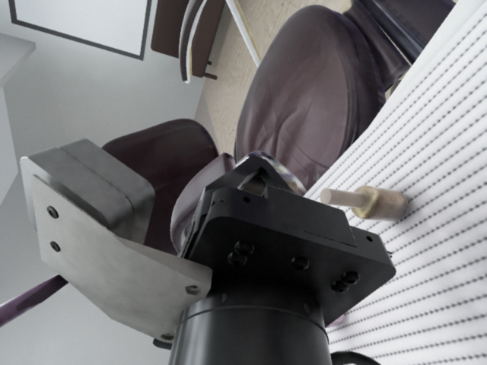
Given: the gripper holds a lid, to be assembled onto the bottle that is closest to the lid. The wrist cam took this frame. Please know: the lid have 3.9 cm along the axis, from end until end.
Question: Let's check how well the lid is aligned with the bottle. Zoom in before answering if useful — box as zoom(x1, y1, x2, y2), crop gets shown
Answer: zoom(230, 120, 370, 260)
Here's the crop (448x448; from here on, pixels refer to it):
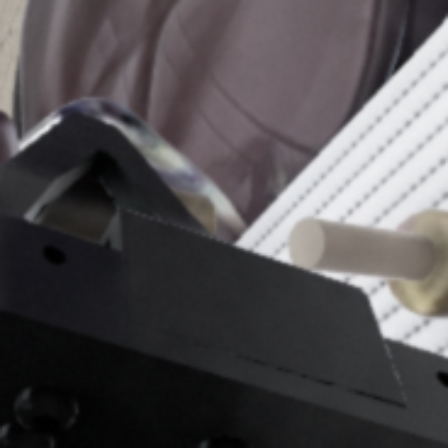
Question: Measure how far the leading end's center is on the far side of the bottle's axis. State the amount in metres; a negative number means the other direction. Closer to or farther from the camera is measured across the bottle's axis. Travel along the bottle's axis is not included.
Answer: +0.0048
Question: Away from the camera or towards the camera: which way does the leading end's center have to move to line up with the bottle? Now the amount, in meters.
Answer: 0.0048 m towards
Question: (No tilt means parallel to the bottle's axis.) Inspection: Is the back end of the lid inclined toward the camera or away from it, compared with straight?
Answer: The back end is inclined 5° away from the camera.
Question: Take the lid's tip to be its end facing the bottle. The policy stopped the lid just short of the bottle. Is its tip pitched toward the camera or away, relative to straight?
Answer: Its tip is pitched toward the camera.
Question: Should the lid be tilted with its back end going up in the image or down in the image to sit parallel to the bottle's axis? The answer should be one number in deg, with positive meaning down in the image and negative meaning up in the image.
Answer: +5
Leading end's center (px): (198, 230)
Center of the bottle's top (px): (305, 243)
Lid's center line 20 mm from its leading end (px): (116, 212)
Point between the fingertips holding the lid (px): (74, 167)
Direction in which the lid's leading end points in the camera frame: [0.92, 0.20, 0.32]
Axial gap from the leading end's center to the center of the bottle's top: 0.0257 m
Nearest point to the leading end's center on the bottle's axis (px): (211, 231)
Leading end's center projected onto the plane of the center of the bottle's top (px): (291, 242)
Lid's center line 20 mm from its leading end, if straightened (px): (119, 220)
